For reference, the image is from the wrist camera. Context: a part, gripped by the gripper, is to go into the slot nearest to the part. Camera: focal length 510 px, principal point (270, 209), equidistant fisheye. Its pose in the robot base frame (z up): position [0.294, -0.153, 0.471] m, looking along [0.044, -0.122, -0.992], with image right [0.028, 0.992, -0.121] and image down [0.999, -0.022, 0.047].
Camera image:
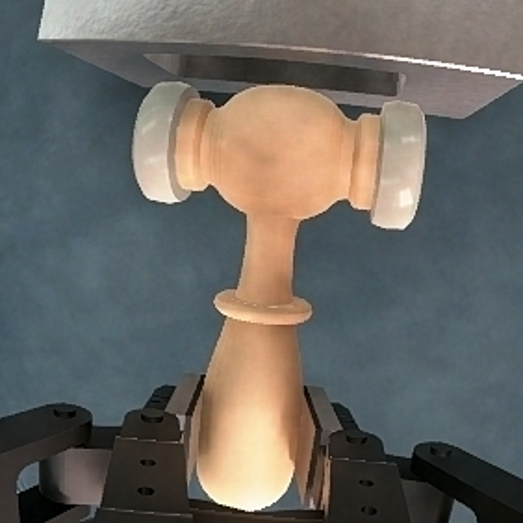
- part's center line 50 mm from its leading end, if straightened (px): (265, 269)
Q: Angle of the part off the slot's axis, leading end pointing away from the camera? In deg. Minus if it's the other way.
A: +3
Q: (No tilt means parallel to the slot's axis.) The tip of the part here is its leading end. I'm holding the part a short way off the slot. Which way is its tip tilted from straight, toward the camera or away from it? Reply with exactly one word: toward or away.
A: away
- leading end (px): (287, 86)
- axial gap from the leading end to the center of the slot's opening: 6.0 mm
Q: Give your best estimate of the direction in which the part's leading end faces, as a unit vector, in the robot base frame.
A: [-0.99, 0.13, -0.05]
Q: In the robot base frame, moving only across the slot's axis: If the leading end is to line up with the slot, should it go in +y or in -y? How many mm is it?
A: -y, 4.9 mm
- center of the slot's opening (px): (276, 73)
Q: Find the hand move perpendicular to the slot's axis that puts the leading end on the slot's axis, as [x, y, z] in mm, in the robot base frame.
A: [-0.7, -4.9, -12.4]
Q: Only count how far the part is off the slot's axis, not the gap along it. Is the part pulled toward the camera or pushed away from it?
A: pulled
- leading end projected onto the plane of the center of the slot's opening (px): (289, 65)
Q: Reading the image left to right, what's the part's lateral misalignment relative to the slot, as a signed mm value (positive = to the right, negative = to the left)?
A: +3.4 mm
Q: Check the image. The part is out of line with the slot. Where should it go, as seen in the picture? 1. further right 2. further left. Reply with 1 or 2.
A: 2
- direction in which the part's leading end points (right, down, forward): [0.11, -0.99, -0.01]
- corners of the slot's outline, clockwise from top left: (135, 52), (409, 73), (397, 98), (178, 78)
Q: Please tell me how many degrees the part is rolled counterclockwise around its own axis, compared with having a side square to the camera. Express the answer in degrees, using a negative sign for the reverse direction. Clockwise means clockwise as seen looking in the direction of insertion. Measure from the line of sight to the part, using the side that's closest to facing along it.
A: +7
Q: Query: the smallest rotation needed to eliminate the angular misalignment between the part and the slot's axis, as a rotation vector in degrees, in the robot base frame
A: [0, 3, -1]
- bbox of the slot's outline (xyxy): [135, 52, 409, 98]
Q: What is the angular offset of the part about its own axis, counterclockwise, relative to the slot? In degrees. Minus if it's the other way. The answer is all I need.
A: -1
